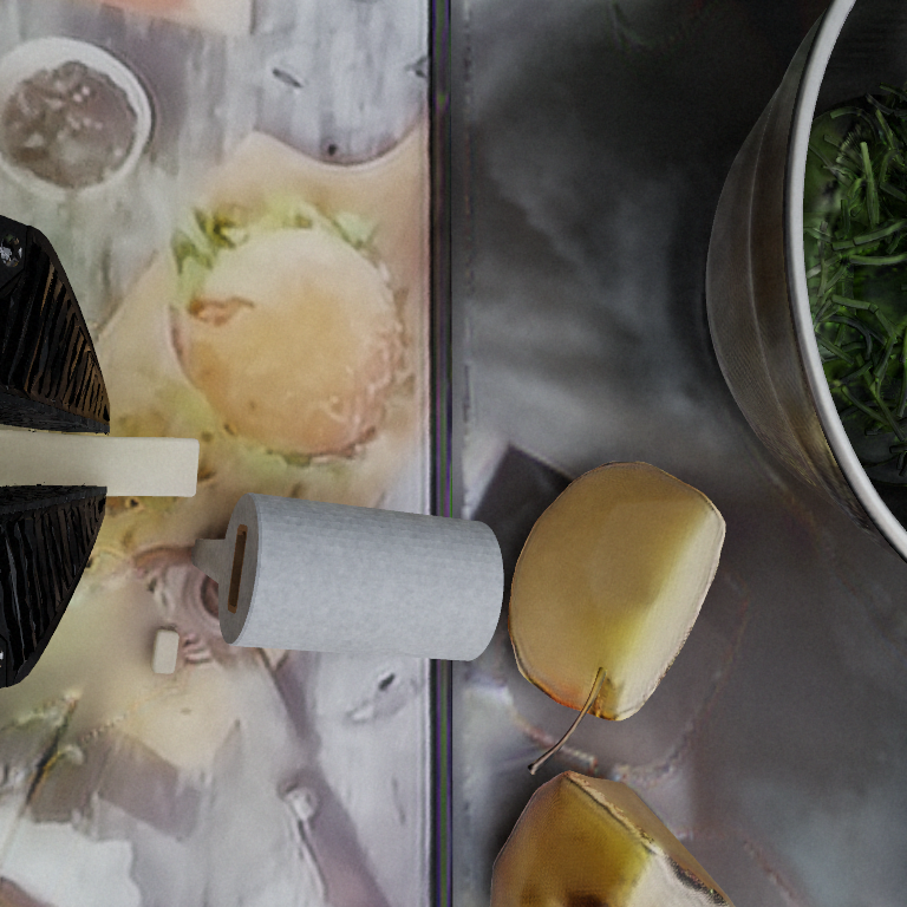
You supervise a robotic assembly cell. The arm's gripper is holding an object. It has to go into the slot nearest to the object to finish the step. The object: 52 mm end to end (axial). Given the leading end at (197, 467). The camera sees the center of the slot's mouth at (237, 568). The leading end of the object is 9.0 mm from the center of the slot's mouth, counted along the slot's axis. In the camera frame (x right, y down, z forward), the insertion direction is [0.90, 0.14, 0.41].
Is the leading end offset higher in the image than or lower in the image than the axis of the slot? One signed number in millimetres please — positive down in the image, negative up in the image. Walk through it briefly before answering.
Leading end at (197, 467), slot at (237, 568)
Gap along the axis ≈ 9.0 mm
Pushed straight in, it lands at (242, 473)
Its miss has a component of 94.5 px up in the image
Scale that way ≈ 5.06 px/mm
Offset = 94.5 / 5.06 = 18.7 mm
=> -18.7
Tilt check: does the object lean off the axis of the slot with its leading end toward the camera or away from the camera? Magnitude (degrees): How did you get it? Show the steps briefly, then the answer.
If it were straight, the object would be seen about 79° from end-on
It's seen about 81° from end-on
Its tail end leans 81 - 79 = 2° away from the camera, so its leading end points toward the camera
=> Toward, 2°
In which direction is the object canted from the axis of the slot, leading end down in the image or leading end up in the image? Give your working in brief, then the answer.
Leading end at (197, 467)
30 mm back along its center line: (35, 461)
If it were straight, that would be at (36, 446)
The difference has a component of 15.4 px down in the image
At about 5.35 px/mm, that's 15.4 / 5.35 = 2.9 mm
Its tail end leans asin(2.9 / 30) = 6° that way, so its leading end points up in the image
=> Up
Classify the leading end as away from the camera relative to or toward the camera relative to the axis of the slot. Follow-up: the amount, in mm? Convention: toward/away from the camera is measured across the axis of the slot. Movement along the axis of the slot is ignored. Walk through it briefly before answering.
Leading end at (197, 467), slot at (237, 568)
Gap along the axis ≈ 9.0 mm
Pushed straight in, it lands at (242, 473)
Its miss has a component of 7.1 px away from the camera
Scale that way ≈ 1.21 px/mm
Offset = 7.1 / 1.21 = 5.9 mm
=> Away, 5.9 mm
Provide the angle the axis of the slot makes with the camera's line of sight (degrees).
76°
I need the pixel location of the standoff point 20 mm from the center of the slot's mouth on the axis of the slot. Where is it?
(132, 558)
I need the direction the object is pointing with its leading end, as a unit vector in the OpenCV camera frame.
[0.92, 0.04, 0.38]
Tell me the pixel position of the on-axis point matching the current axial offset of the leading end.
(190, 563)
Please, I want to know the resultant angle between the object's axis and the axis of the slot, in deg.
6°
